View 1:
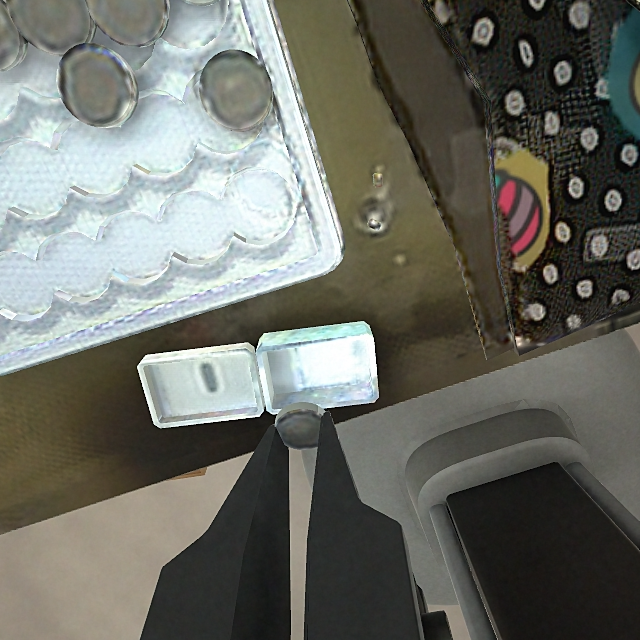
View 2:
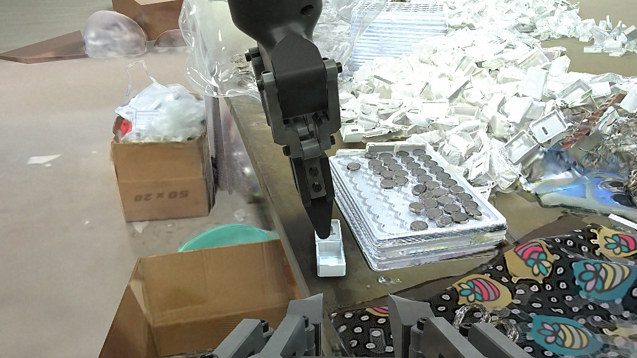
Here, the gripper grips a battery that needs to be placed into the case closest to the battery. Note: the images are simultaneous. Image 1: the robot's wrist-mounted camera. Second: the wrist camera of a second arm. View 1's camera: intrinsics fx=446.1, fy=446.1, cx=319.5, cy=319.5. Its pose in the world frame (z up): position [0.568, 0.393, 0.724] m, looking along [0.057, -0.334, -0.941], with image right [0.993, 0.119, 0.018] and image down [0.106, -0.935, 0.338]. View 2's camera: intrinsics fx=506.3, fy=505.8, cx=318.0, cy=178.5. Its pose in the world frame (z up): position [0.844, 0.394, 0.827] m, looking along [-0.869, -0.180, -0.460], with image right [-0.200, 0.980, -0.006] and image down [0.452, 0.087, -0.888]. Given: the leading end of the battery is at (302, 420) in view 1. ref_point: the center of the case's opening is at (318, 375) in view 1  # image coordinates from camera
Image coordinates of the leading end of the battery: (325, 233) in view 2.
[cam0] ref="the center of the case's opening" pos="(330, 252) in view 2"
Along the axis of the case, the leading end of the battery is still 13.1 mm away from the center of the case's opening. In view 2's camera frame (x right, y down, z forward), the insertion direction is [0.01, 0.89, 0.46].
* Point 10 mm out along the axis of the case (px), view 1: (319, 396)
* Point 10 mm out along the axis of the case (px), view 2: (330, 240)
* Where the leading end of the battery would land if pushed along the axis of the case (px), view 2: (325, 249)
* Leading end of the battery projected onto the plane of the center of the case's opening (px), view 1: (303, 389)
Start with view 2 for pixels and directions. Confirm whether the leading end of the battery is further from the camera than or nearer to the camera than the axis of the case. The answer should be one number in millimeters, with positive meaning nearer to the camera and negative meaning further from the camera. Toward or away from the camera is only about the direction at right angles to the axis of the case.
-4
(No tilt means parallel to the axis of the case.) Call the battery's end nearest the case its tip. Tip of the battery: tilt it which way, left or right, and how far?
11° to the left
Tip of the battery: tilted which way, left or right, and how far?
11° to the right
